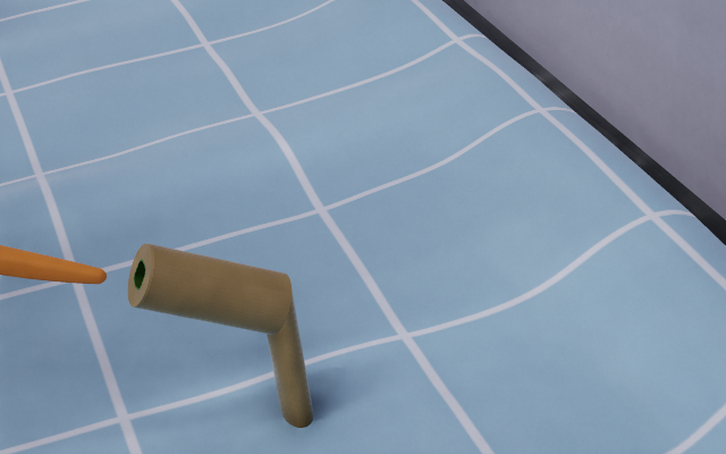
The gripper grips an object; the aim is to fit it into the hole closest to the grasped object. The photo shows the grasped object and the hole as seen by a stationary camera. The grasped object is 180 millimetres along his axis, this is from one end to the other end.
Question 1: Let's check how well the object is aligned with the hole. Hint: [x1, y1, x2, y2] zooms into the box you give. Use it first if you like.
[0, 140, 230, 370]
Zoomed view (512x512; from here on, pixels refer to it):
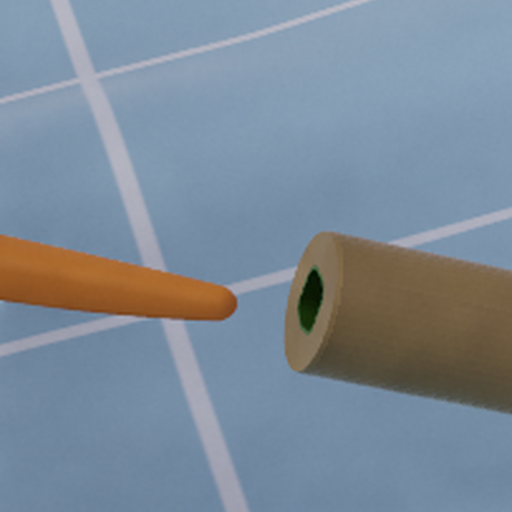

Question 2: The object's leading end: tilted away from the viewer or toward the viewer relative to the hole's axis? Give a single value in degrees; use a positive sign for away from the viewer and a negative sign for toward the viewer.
-12

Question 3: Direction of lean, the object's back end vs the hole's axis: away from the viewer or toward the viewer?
away

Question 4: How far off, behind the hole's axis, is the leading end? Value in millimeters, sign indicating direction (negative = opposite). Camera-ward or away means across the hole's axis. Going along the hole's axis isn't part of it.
1.2

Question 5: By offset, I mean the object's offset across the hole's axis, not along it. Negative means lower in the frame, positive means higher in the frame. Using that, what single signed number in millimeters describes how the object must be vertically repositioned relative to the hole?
+2.3 mm

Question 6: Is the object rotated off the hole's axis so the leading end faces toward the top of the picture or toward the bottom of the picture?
up

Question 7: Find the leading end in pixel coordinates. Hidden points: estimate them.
(237, 307)

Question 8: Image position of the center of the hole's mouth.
(310, 301)

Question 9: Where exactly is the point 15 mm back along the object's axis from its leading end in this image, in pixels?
(100, 283)

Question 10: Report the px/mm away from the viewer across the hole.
2.9

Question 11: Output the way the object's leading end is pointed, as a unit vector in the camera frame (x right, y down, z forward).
[0.95, 0.18, 0.25]

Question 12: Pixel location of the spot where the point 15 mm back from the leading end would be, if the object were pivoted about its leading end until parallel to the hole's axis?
(106, 280)

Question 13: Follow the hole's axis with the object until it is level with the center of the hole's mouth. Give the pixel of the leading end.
(302, 320)
